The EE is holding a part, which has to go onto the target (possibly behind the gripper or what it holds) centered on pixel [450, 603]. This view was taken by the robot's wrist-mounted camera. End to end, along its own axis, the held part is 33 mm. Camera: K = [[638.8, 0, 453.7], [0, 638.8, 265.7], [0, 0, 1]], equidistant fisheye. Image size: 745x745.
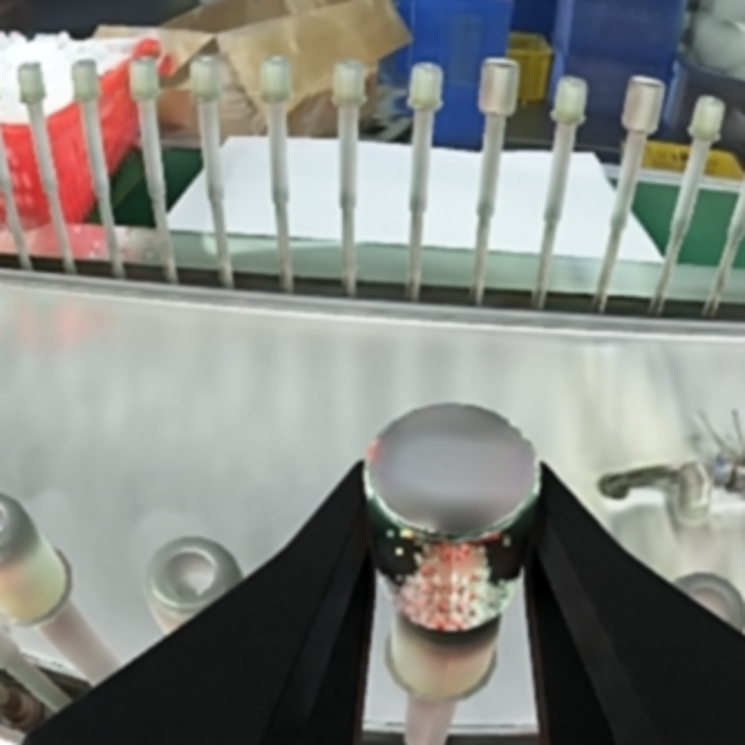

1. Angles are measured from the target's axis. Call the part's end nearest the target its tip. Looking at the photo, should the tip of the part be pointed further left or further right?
It should be pointed further left.
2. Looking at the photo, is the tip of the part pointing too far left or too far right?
It's pointing too far right.
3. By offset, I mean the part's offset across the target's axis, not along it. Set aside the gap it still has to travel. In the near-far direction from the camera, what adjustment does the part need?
Move it nearer the camera.
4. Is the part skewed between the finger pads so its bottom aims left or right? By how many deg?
0°
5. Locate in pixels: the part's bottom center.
(449, 567)
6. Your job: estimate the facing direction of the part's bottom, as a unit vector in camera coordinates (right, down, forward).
[-0.02, 0.81, 0.58]
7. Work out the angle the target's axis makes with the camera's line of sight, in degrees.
25°
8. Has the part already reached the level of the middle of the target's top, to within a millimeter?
no
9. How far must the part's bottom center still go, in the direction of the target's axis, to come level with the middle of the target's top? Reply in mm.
5.6 mm
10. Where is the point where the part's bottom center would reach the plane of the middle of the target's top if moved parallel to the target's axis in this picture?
(447, 580)
